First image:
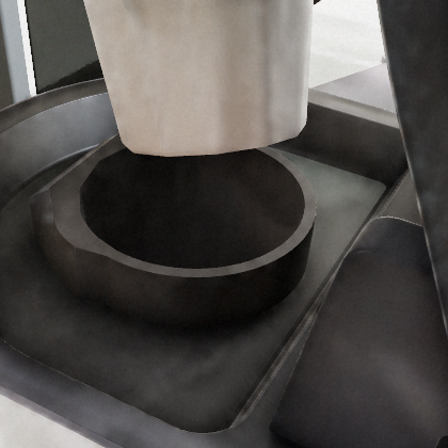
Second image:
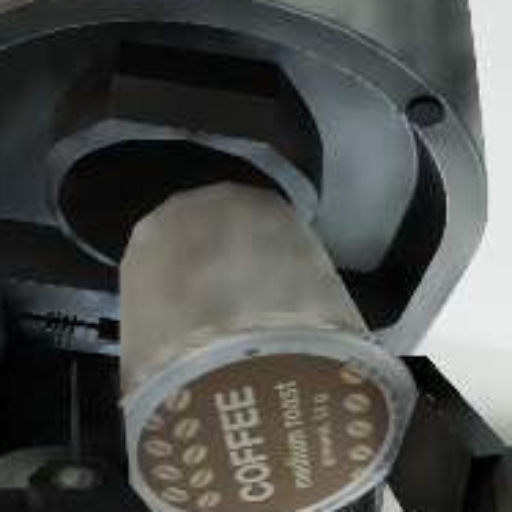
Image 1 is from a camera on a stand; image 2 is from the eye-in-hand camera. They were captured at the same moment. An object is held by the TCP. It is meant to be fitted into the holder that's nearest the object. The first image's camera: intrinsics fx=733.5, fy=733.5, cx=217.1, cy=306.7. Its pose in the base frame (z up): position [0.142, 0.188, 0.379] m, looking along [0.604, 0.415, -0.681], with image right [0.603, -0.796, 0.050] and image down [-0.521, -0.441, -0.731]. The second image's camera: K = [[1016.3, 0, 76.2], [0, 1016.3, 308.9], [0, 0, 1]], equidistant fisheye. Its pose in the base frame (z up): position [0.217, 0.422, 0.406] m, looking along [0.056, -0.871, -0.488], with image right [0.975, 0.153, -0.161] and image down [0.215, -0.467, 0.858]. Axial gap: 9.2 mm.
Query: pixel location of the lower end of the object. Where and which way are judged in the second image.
(218, 258)
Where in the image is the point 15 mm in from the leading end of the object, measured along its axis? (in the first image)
(207, 60)
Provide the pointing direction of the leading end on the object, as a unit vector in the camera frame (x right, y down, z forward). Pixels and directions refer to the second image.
[-0.07, -0.69, 0.72]
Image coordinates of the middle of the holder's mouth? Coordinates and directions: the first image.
(192, 196)
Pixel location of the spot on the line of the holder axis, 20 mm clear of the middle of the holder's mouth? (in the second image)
(164, 302)
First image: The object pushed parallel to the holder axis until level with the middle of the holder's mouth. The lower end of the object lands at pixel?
(212, 175)
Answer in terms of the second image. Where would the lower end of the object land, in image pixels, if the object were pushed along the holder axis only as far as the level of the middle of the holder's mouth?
(222, 218)
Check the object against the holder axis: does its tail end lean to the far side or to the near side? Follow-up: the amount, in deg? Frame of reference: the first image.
19.7 degrees to the far side
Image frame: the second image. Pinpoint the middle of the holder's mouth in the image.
(176, 213)
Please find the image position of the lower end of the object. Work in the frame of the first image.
(214, 137)
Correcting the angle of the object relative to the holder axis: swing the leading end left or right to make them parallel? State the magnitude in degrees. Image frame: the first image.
8.3 degrees left
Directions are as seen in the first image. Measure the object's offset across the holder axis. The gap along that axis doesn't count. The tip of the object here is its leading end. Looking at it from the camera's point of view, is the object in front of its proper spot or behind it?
behind
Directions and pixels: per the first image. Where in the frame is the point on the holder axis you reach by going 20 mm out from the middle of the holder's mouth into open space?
(195, 106)
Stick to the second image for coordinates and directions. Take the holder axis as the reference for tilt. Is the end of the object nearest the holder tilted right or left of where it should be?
left
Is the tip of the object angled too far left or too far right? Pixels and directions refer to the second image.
Too far left
